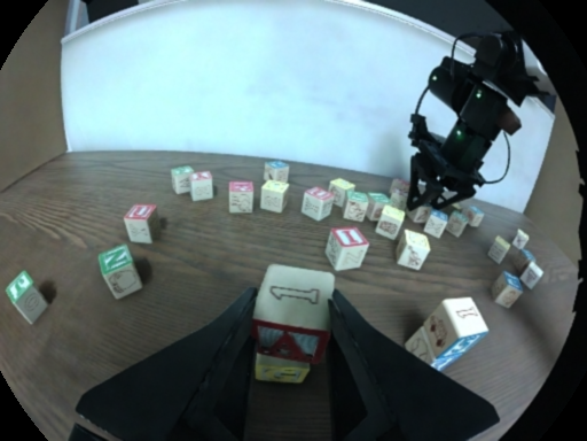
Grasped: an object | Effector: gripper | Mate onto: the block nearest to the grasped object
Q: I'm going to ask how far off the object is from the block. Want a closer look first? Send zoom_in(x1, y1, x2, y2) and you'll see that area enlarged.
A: zoom_in(210, 270, 360, 420)
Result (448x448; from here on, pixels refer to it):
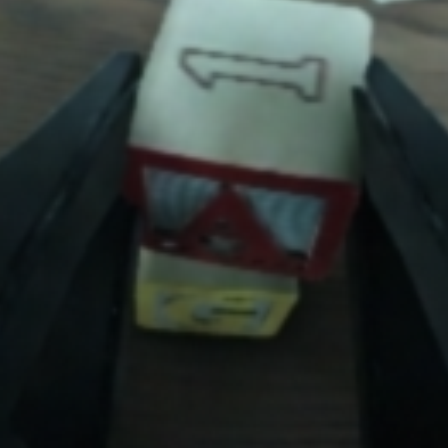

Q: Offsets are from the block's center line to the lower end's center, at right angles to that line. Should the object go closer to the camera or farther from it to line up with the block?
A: Farther

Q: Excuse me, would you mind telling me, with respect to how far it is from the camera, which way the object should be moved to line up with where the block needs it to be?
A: Farther from the camera

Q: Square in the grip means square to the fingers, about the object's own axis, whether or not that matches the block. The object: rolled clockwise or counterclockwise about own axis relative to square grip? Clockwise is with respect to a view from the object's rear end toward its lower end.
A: clockwise

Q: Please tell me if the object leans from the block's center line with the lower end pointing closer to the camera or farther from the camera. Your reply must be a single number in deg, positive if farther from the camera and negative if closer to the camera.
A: 0

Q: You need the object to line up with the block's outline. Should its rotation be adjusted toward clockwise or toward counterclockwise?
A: It should be adjusted toward counterclockwise.

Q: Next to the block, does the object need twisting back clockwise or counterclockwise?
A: counterclockwise

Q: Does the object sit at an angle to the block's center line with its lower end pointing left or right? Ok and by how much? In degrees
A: right, 4°

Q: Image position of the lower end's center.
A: (244, 186)

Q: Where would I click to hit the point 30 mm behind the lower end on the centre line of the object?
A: (257, 71)

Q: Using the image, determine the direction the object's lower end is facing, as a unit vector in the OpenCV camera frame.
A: [-0.06, 0.85, 0.52]

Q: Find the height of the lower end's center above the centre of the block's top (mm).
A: 24 mm

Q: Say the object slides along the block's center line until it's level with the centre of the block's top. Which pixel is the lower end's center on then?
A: (228, 243)

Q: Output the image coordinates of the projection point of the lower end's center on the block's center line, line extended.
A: (235, 159)
